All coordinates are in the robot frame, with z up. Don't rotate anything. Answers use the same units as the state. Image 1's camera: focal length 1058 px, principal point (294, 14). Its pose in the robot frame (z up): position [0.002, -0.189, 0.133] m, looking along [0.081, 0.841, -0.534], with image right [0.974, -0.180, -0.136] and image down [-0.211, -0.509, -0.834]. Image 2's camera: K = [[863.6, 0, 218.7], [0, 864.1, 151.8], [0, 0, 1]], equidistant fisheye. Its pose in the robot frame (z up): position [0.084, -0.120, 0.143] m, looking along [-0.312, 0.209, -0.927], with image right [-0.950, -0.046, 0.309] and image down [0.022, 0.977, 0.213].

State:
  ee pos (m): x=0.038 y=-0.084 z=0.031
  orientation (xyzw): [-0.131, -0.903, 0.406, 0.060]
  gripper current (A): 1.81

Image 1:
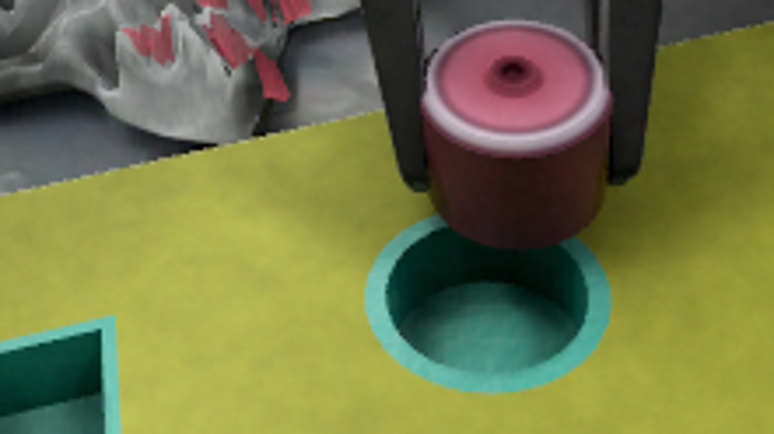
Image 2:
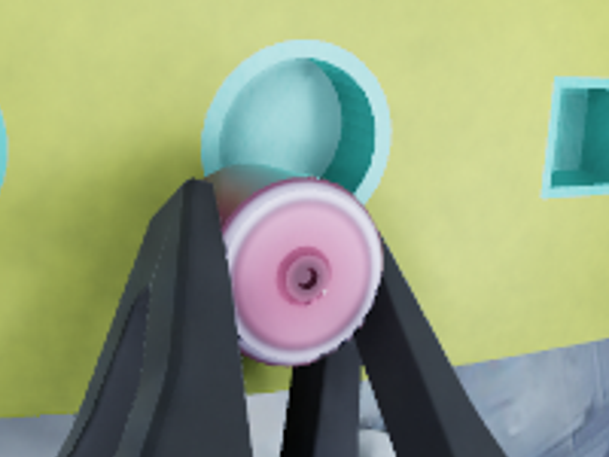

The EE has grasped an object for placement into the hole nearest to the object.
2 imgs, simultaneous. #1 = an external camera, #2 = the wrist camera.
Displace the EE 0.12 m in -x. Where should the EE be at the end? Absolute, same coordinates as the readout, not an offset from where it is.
x=-0.082 y=-0.084 z=0.031

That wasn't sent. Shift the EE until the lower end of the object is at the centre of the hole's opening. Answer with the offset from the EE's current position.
x=-0.010 y=-0.015 z=-0.005
